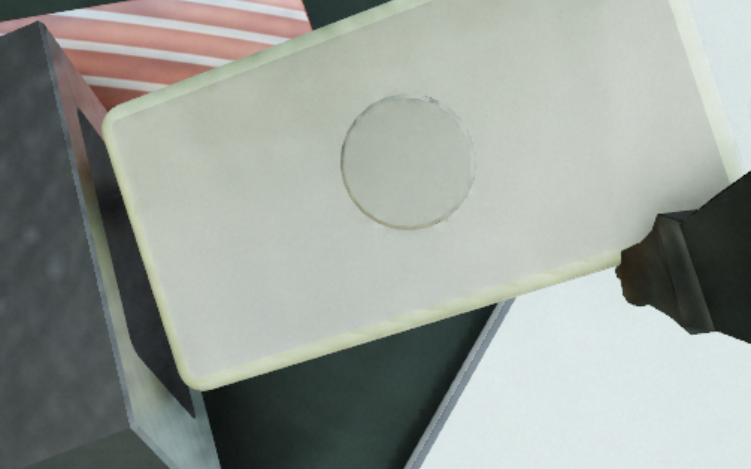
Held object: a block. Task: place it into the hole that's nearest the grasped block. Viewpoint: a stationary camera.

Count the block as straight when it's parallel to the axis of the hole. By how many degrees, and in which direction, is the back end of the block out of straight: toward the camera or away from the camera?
8°, toward the camera
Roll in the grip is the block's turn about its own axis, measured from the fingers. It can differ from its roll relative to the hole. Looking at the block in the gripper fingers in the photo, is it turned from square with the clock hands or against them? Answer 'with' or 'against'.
against
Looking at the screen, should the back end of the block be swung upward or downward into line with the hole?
upward
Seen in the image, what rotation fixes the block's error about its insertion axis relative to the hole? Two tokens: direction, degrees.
clockwise 29
